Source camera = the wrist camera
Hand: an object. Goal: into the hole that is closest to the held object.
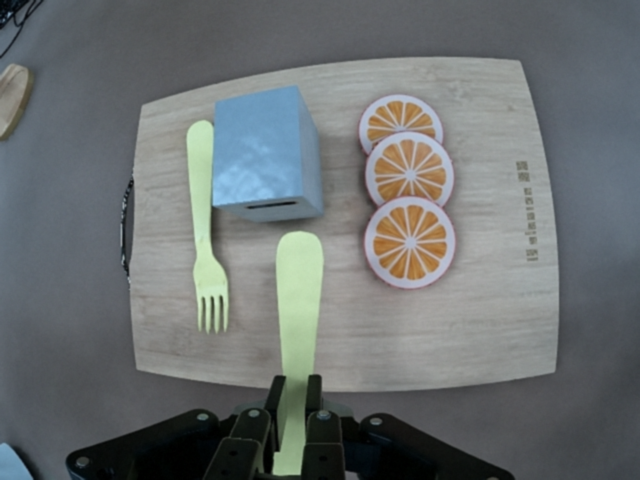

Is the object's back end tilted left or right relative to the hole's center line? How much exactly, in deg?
3° left
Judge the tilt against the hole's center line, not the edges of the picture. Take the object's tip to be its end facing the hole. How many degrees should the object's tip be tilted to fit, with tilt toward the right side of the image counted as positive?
-3°
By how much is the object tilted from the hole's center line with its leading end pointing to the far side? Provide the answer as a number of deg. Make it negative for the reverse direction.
-1
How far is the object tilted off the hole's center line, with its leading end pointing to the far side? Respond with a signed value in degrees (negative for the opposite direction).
-1
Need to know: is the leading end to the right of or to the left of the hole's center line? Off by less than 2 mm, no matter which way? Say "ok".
Right
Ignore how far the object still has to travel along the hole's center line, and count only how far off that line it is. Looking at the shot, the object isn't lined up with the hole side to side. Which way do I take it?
Left
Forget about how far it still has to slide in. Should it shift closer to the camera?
No
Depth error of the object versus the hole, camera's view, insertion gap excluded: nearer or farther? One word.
nearer
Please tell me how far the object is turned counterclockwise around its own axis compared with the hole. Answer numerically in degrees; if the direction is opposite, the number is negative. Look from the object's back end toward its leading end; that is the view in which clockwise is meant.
-9
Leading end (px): (299, 230)
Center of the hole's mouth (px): (271, 205)
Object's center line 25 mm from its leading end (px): (299, 283)
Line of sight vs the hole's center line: 78°
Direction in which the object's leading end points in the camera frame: [-0.01, -1.00, 0.09]
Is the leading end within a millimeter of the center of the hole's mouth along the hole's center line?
No
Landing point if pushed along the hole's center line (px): (297, 199)
